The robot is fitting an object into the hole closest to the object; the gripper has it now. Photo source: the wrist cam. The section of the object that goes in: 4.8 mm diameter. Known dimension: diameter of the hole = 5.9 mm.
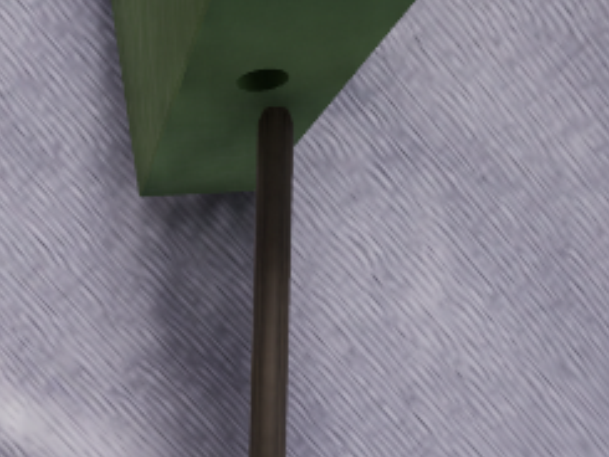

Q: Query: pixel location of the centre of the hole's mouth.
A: (262, 80)
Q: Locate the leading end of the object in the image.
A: (276, 111)
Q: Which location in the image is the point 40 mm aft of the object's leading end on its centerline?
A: (267, 441)
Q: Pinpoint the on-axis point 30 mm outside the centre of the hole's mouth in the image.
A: (296, 352)
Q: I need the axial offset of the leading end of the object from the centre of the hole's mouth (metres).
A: 0.001 m
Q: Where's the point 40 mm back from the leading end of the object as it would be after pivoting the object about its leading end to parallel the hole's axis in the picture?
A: (316, 439)
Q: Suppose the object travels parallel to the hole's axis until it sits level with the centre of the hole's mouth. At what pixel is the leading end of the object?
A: (275, 105)
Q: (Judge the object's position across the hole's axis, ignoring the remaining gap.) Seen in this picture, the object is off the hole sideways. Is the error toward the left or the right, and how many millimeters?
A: Toward the right, 1 mm
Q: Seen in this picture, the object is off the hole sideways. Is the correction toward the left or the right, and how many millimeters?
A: Toward the left, 1 mm
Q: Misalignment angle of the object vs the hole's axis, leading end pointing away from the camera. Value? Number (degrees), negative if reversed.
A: -1
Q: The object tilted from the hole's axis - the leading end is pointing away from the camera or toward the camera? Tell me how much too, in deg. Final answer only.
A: toward, 1°
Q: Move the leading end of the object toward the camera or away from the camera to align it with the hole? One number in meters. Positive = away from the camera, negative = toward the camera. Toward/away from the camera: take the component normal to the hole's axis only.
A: -0.008
